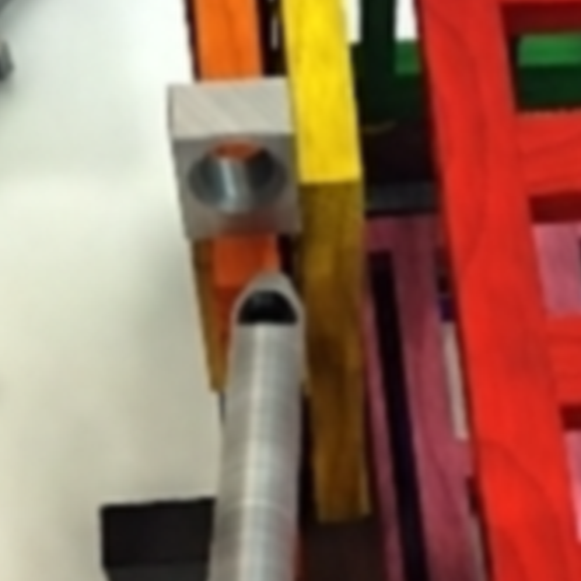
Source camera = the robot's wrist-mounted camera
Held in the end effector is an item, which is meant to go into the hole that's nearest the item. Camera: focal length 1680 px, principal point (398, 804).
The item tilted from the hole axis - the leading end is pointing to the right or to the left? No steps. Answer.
right
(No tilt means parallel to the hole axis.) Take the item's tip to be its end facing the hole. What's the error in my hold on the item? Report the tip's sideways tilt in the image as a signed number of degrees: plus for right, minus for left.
5°
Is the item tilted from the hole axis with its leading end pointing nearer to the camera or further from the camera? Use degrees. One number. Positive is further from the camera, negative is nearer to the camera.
20
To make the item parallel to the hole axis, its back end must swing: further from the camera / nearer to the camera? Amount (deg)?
further, 20 degrees
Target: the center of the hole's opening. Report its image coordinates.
(237, 178)
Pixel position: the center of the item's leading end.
(271, 286)
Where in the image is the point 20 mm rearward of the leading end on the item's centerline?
(263, 393)
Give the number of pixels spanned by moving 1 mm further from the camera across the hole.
6.1
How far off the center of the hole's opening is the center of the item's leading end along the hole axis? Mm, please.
15.3 mm
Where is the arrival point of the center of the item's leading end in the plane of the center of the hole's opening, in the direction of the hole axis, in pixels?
(262, 176)
